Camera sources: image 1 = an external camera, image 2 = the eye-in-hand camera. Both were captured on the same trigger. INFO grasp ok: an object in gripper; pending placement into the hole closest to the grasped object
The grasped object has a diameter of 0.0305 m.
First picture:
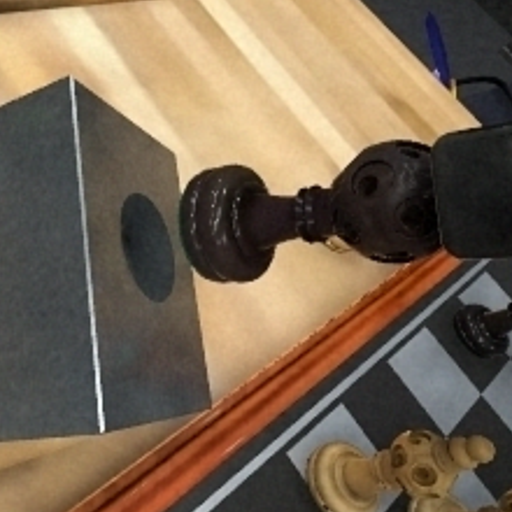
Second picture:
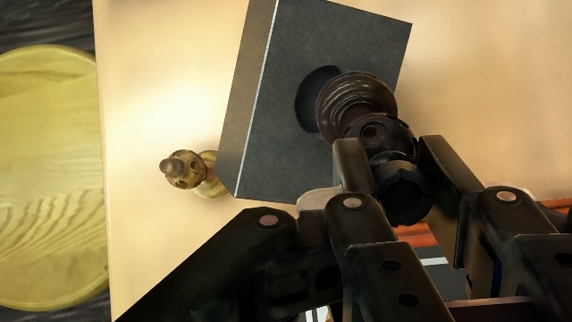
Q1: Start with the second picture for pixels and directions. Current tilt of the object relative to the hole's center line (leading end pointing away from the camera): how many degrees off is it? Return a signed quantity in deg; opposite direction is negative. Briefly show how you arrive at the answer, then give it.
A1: Leading end at (353, 108)
50 mm back along its center line: (380, 159)
If it were straight, that would be at (427, 138)
The difference has a component of 29.4 px closer to the camera
At about 2.72 px/mm, that's 29.4 / 2.72 = 10.8 mm
Its rear end leans asin(10.8 / 50) = 12° that way, so its leading end points farther from the camera
=> 12
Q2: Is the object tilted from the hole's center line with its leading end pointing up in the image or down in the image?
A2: Up
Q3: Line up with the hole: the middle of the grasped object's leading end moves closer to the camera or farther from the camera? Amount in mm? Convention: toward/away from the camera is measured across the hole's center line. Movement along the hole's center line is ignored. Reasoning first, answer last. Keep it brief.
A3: The second picture: leading end at (353, 108), hole at (329, 102)
The first picture: leading end at (212, 226), hole at (149, 246)
Let g be the gap along the axis, d the offset away from the second picture's camera, and s the offset downward in the second picture
s ≈ -1.8 mm
In the second picture it looks 9.2 mm out along the axis: 0.45 g + 0.89 d + 0.01 s = 9.2
In the first picture it looks 17.5 mm out along the axis: 0.9 g + 0.38 d - 0.19 s = 17.5
Solving: g = 18.7 mm, d = 0.9 mm
=> 0.9 mm closer
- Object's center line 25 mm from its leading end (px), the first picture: (300, 215)
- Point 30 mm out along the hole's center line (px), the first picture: (253, 220)
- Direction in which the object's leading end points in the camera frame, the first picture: [-0.71, 0.10, 0.70]
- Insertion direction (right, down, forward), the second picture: [-0.35, -0.27, 0.90]
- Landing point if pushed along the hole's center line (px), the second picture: (333, 99)
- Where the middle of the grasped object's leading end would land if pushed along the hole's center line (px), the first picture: (150, 241)
